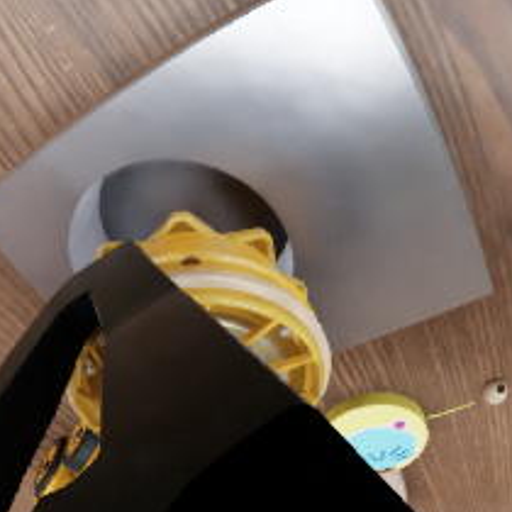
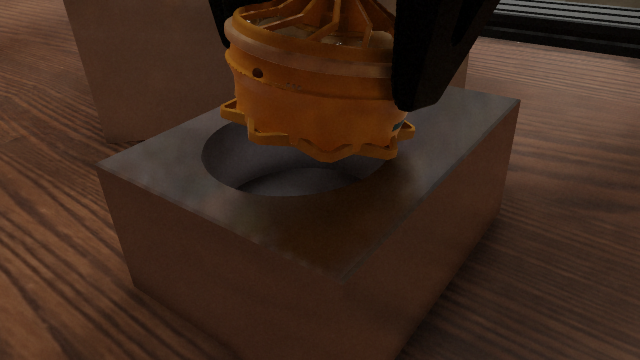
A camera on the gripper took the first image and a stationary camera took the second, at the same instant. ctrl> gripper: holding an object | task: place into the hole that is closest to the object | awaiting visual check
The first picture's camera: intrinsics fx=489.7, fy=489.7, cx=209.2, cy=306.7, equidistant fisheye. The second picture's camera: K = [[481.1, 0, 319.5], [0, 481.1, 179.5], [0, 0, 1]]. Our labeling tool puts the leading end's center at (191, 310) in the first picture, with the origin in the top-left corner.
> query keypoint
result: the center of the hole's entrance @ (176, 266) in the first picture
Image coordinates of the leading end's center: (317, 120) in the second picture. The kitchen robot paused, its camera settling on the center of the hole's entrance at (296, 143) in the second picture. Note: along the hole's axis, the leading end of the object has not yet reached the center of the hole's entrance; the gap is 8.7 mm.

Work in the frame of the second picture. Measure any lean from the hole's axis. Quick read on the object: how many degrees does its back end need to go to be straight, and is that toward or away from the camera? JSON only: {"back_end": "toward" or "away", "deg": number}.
{"back_end": "toward", "deg": 1.8}
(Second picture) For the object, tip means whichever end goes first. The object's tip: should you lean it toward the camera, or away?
away
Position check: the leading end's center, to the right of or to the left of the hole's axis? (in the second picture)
Right
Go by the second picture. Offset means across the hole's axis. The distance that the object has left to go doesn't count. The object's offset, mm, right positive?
6.3 mm
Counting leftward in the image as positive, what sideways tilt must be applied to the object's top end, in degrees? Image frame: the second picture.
10.6°
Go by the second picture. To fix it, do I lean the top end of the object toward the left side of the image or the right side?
Left side
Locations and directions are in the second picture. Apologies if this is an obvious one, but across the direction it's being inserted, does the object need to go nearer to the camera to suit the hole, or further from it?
further
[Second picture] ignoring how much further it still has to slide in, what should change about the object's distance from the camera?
make it farther
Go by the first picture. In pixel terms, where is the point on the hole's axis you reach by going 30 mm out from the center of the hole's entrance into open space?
(147, 358)
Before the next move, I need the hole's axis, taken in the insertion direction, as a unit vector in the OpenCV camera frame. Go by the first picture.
[0.13, -0.63, 0.77]
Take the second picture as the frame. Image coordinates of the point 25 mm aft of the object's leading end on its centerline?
(332, 24)
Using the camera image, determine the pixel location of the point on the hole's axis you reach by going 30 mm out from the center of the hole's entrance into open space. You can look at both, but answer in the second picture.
(288, 36)
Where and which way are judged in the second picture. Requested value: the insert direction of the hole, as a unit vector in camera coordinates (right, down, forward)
[0.04, 0.85, 0.52]
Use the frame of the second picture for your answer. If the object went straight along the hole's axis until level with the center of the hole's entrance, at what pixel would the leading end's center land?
(319, 149)
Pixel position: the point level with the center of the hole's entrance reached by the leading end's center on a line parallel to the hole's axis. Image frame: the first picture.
(197, 287)
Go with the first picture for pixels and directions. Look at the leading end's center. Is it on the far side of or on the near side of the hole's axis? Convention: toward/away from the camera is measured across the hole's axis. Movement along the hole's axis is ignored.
Far side
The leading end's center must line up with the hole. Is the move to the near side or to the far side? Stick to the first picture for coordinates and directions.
Near side
